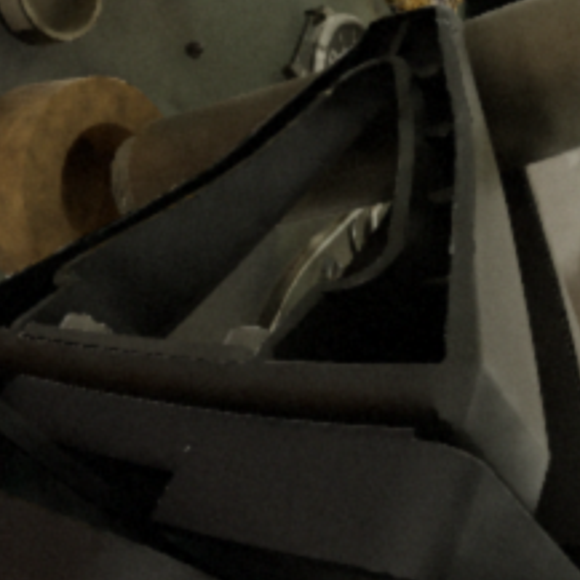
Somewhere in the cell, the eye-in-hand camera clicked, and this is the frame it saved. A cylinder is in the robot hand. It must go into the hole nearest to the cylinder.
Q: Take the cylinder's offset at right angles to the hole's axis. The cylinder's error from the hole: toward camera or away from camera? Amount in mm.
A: Away from camera, 3.0 mm.

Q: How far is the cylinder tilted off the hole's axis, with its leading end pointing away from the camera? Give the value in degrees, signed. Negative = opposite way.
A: -4.2

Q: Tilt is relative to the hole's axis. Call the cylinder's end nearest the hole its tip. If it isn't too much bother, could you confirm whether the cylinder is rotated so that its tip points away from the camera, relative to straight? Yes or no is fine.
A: No

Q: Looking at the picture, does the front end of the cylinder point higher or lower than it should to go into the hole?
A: lower
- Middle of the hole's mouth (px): [109, 185]
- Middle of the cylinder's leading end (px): [144, 186]
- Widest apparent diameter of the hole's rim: 125 px
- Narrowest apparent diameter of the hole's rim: 93 px
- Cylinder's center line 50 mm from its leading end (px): [394, 123]
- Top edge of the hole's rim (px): [109, 122]
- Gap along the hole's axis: 6.2 mm
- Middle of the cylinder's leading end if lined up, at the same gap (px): [133, 185]
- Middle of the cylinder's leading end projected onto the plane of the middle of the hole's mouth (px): [121, 186]
